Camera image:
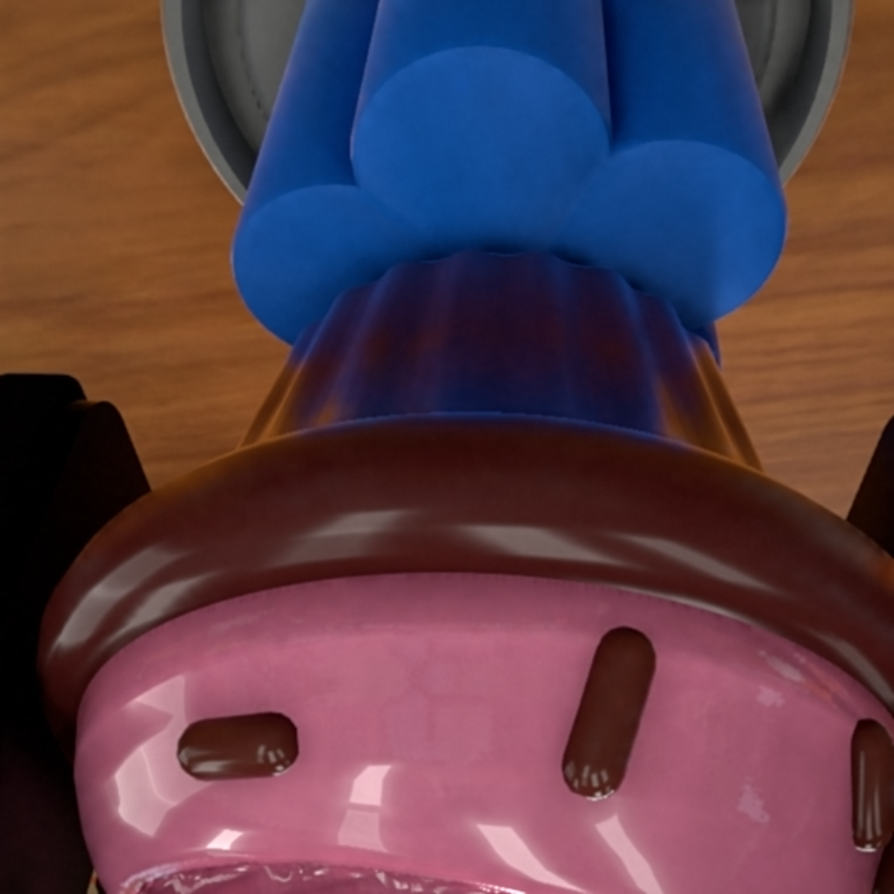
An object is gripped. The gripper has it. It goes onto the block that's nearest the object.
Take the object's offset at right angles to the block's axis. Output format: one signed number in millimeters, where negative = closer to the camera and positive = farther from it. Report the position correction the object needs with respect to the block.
-9

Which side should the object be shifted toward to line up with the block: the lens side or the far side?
the lens side
